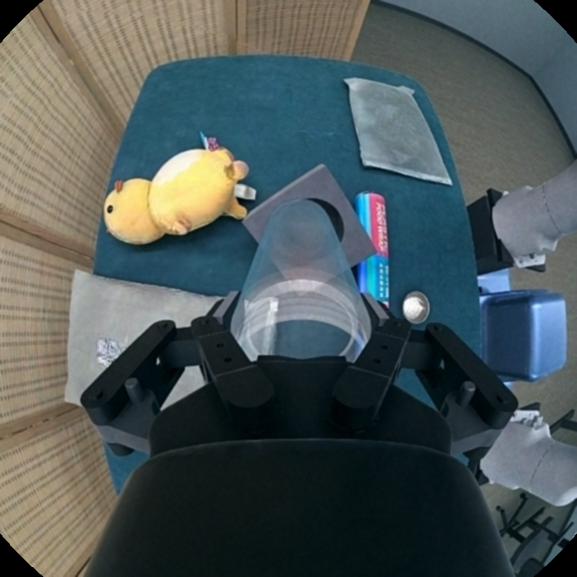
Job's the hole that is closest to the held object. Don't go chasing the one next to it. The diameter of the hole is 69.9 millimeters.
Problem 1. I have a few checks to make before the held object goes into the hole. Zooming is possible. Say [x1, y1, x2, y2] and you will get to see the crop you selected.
[140, 170, 440, 470]
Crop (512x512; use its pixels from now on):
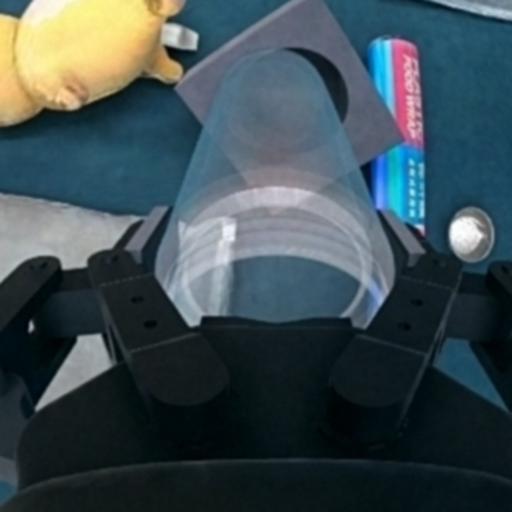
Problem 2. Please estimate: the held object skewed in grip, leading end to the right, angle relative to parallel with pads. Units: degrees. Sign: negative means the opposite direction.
0
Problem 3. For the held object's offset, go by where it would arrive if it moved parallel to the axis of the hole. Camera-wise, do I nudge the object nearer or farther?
farther
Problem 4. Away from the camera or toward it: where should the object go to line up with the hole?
Away from it
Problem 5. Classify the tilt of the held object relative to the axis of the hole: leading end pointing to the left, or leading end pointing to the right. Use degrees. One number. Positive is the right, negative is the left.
-1
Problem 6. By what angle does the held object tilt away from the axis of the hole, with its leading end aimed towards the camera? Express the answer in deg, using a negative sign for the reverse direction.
1
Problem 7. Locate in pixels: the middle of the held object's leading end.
[272, 99]
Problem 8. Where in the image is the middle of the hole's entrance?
[293, 102]
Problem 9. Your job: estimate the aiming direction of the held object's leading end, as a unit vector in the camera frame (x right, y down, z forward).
[0.03, -0.51, 0.86]
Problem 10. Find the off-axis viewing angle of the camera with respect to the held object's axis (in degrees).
17
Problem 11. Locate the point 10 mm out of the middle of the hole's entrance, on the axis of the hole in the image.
[293, 107]
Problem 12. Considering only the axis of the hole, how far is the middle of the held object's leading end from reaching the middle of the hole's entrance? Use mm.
Unclear from this far: roughly 0 to 7 mm. A closer look would settle it.
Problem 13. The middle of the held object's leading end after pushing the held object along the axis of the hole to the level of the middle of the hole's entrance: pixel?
[272, 98]
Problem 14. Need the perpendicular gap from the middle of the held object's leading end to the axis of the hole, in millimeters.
13
